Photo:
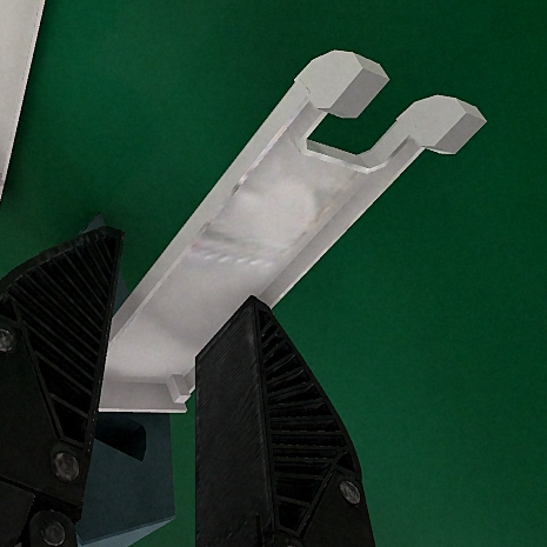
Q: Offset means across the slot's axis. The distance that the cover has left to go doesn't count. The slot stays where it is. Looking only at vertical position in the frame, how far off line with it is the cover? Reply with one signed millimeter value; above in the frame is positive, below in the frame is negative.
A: -1.7 mm
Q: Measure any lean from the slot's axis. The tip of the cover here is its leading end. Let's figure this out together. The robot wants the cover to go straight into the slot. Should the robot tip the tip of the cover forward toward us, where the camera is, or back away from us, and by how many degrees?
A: Forward toward us, 6 degrees.
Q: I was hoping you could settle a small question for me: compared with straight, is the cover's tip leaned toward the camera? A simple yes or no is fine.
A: No
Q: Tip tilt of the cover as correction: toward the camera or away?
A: As correction, the tip should be tilted 6° toward the camera.
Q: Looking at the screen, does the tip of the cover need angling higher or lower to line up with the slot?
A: Higher
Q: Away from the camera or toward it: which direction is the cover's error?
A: Away from the camera.
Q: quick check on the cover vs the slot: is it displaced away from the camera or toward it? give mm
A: away from the camera, 3.3 mm
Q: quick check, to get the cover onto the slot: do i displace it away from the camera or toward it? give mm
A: toward the camera, 3.3 mm
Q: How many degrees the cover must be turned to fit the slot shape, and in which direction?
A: 19° clockwise
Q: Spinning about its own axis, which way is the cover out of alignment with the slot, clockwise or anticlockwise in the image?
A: It's out anticlockwise.
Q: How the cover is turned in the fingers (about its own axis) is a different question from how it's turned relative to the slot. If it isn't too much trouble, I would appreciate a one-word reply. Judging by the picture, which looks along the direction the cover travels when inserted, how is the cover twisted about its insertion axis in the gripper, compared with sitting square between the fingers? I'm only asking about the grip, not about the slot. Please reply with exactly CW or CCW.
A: CCW
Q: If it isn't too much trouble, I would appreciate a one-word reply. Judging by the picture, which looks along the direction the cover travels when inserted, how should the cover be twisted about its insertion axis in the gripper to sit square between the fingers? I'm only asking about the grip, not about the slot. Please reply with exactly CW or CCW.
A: CW
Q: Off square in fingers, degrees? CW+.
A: -24°
